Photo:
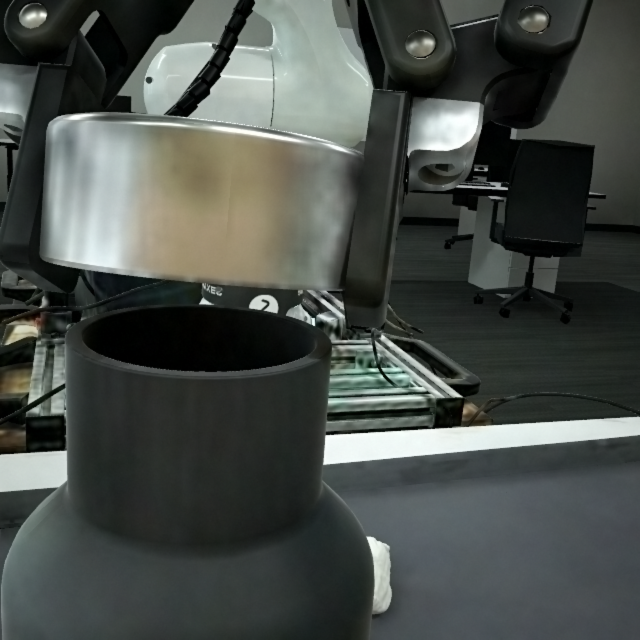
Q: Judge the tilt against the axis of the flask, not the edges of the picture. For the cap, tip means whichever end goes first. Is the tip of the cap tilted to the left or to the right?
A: The tip is tilted to the left.
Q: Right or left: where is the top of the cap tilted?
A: right
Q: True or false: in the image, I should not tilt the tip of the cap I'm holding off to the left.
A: True
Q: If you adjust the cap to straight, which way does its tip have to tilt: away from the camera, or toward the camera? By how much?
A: Away from the camera, 8.1 degrees
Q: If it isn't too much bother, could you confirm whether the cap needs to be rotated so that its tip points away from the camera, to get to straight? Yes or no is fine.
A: Yes
